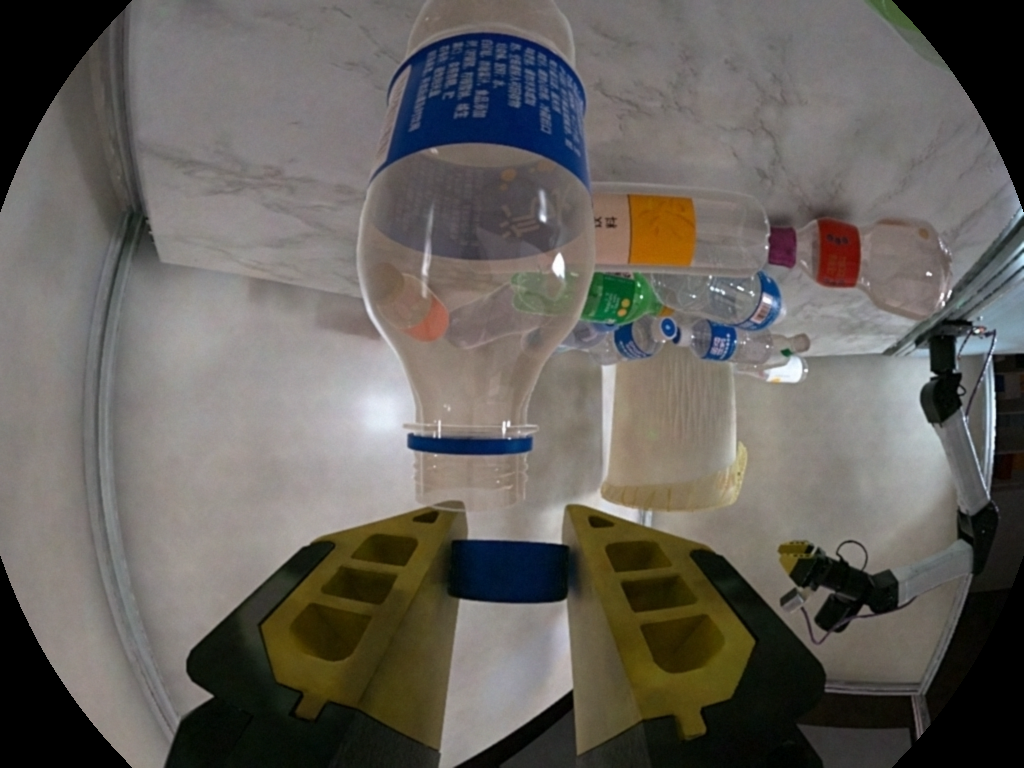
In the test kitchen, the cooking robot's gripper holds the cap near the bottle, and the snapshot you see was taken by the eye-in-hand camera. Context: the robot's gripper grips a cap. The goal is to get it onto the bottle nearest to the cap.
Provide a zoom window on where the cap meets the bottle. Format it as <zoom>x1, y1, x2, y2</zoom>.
<zoom>320, 310, 680, 670</zoom>
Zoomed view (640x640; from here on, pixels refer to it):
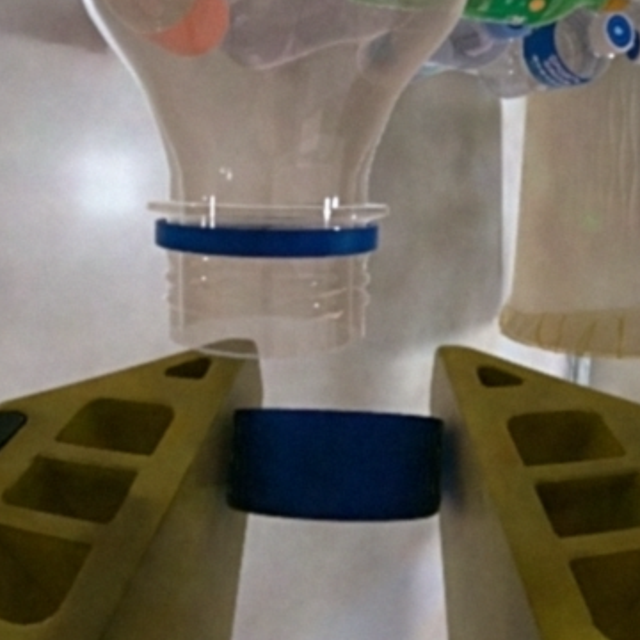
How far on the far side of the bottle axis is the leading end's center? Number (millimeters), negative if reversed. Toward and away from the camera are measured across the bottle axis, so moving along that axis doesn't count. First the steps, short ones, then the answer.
Leading end at (334, 419), bottle at (266, 334)
Gap along the axis ≈ 11.0 mm
Pushed straight on, it lands at (336, 339)
Its miss has a component of 2.2 px closer to the camera
Scale that way ≈ 1.82 px/mm
Offset = 2.2 / 1.82 = 1.2 mm
So: -1.2
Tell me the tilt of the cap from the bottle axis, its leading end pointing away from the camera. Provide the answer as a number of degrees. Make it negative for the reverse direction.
+25
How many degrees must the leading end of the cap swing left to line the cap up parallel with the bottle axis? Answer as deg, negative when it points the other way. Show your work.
Leading end at (334, 419)
10 mm back along its center line: (331, 495)
If it were straight, that would be at (332, 487)
The difference has a component of 2.6 px left
At about 7.75 px/mm, that's 2.6 / 7.75 = 0.3 mm
Its tail end leans asin(0.3 / 10) = 2° that way, so its leading end points right
So: +2
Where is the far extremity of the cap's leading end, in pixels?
(327, 427)
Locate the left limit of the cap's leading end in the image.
(224, 412)
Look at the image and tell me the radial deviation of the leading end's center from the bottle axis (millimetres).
9.0
